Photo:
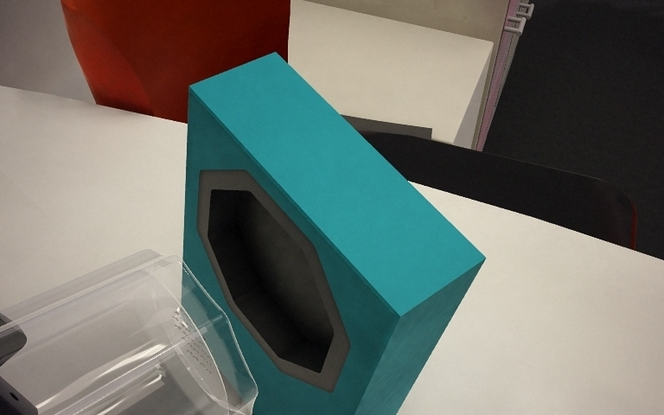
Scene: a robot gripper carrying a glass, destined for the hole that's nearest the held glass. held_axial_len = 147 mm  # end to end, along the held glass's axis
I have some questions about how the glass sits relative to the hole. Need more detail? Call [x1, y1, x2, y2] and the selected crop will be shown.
[20, 5, 430, 415]
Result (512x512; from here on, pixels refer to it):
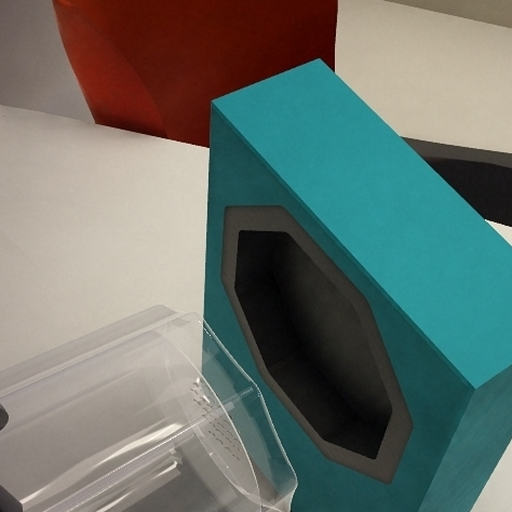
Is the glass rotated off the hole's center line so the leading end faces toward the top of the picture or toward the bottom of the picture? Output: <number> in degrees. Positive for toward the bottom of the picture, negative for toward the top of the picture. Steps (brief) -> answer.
Leading end at (225, 412)
30 mm back along its center line: (126, 471)
If it were straight, that would be at (126, 470)
The difference has a component of 0.5 px toward the bottom of the picture
At about 3.9 px/mm, that's 0.5 / 3.9 = 0.1 mm
Its tail end leans asin(0.1 / 30) = 0° that way
So: 0
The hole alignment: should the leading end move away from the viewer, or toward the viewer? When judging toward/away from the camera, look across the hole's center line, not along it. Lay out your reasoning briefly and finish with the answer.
Leading end at (225, 412), hole at (306, 344)
Gap along the axis ≈ 28.5 mm
Pushed straight in, it lands at (308, 362)
Its miss has a component of 7.2 px away from the viewer
Scale that way ≈ 1.38 px/mm
Offset = 7.2 / 1.38 = 5.2 mm
So: Toward
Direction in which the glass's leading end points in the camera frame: [0.76, -0.42, 0.50]
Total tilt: 1°
